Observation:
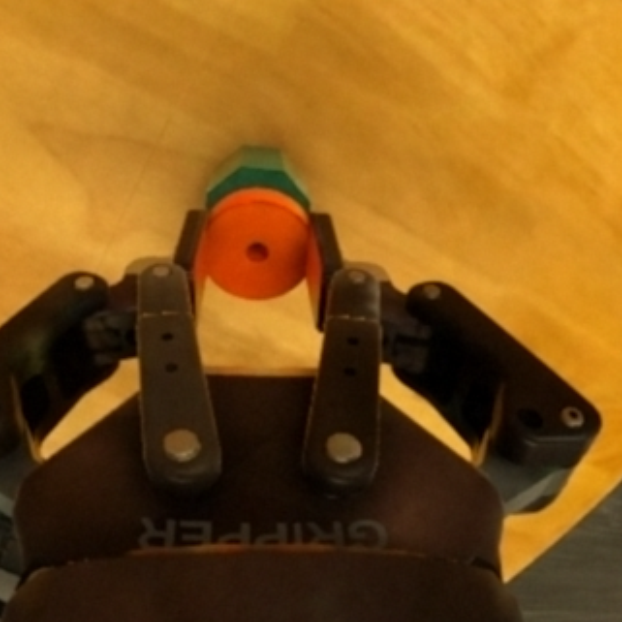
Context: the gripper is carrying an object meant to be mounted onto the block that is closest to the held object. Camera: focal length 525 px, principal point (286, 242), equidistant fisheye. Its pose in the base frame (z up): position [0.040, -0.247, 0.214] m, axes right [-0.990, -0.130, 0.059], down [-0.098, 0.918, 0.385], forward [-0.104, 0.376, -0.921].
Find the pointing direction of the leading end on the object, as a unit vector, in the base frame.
[0.00, -0.09, -1.00]

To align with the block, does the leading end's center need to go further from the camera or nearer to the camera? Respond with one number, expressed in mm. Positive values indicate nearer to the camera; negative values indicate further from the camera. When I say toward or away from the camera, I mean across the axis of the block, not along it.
2.5

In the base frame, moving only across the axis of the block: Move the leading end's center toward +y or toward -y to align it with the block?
-y

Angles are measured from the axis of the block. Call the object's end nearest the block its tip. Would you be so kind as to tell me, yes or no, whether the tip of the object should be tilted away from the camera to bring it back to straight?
Yes

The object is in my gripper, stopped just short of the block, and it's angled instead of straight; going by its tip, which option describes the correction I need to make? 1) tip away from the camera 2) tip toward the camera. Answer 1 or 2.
1

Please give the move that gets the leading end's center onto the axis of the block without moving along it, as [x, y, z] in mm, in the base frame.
[0.3, -2.5, 0.0]

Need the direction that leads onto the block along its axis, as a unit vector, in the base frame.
[0.00, 0.00, -1.00]

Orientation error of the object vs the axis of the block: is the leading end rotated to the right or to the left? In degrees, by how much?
1° right

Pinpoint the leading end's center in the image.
(257, 239)

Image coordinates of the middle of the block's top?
(257, 219)

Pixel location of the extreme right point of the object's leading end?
(312, 238)

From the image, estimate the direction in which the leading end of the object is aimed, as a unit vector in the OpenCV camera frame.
[-0.04, -0.47, 0.88]

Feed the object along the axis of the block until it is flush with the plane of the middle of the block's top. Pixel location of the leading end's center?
(257, 225)

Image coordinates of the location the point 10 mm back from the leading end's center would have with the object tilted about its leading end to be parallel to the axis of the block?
(257, 251)

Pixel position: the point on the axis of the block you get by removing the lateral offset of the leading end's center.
(257, 232)
